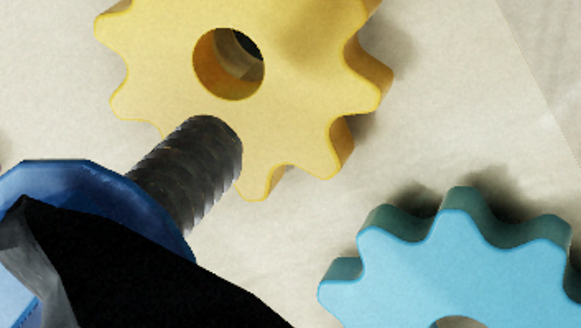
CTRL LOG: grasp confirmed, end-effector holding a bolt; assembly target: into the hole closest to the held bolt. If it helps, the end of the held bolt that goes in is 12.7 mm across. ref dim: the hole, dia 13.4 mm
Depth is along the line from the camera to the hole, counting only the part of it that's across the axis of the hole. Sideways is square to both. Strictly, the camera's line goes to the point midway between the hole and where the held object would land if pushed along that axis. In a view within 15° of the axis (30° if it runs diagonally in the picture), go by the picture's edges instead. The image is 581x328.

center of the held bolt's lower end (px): (211, 143)
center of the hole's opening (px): (227, 64)
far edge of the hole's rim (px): (204, 87)
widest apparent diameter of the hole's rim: 77 px
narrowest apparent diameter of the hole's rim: 66 px
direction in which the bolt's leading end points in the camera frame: [0.43, -0.29, 0.86]
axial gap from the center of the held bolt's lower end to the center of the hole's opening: 0.0178 m
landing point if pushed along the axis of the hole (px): (250, 102)
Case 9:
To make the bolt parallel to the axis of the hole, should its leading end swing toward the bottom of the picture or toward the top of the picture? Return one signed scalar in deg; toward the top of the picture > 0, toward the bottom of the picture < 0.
1
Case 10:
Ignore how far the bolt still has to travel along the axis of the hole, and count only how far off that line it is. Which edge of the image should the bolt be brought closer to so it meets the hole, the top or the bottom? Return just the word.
top
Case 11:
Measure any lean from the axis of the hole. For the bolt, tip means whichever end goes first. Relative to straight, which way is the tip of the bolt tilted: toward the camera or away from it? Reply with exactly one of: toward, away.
away
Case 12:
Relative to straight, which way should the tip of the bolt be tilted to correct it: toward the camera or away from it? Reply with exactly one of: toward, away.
toward
